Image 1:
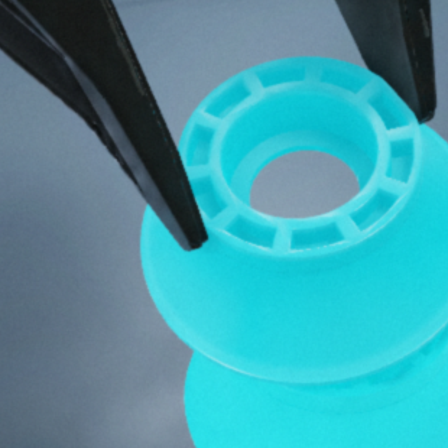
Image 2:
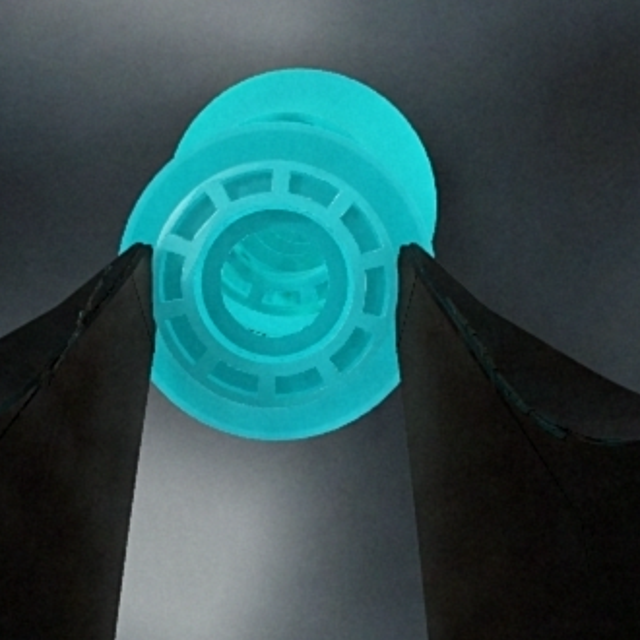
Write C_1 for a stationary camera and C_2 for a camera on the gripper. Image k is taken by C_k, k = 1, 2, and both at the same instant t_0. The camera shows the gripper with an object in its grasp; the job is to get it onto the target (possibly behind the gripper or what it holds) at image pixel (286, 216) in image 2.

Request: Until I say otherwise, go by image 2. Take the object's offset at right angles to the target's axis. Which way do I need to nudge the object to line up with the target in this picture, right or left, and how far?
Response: Right, 1 mm
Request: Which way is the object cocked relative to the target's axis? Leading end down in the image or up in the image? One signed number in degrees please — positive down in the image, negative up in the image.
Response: 8
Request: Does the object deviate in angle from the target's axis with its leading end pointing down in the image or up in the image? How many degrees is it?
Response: Down, 8°
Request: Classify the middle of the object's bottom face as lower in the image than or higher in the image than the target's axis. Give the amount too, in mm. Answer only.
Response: Lower, 12 mm
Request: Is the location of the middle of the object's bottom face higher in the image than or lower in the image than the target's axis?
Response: Lower
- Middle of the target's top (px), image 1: (340, 303)
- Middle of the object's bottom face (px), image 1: (310, 233)
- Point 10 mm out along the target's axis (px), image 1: (338, 266)
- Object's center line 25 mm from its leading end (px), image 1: (298, 154)
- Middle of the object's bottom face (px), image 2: (275, 281)
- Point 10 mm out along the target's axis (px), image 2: (280, 220)
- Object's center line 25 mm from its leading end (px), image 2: (273, 284)
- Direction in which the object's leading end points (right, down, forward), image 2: [0.02, 0.00, 1.00]
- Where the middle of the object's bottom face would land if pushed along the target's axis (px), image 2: (280, 275)
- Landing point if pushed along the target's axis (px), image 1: (312, 259)
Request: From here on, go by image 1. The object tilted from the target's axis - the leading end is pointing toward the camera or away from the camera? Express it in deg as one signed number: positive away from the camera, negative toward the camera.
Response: 10
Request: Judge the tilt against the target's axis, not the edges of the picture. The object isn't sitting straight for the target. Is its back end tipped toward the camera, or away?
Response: Toward
